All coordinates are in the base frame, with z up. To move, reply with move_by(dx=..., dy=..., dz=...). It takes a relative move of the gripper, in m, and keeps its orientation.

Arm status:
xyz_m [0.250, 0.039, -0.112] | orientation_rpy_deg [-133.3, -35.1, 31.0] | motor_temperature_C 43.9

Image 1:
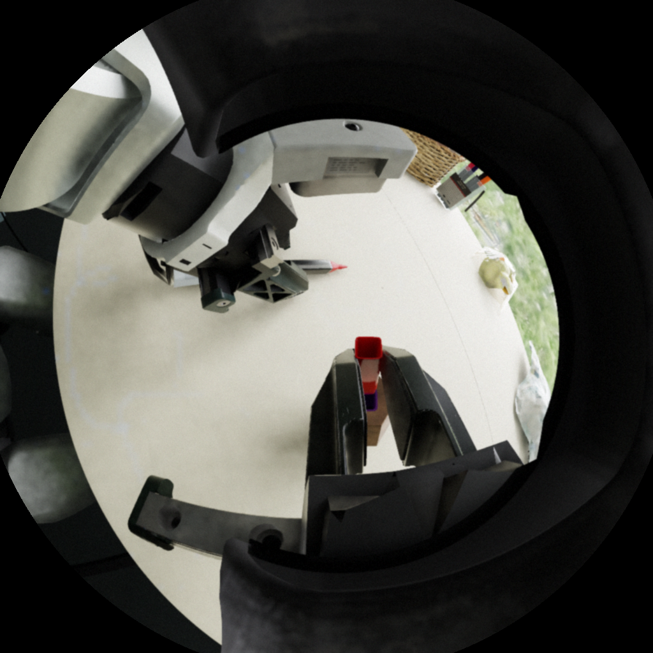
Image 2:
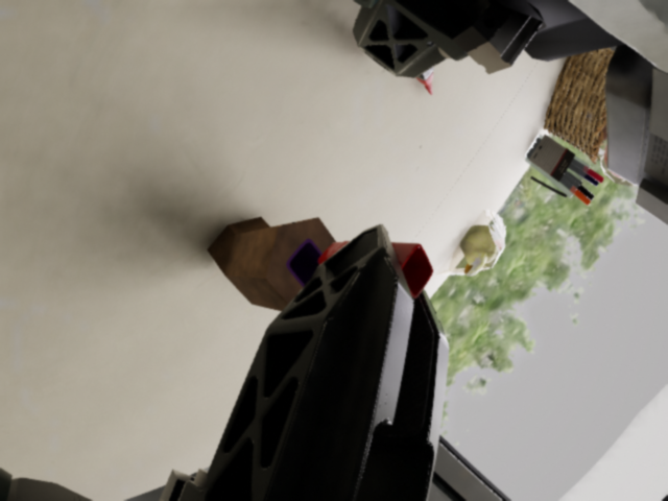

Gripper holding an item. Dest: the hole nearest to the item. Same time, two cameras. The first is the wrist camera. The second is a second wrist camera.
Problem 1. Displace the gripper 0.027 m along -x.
move_by(dx=-0.027, dy=0.000, dz=0.000)
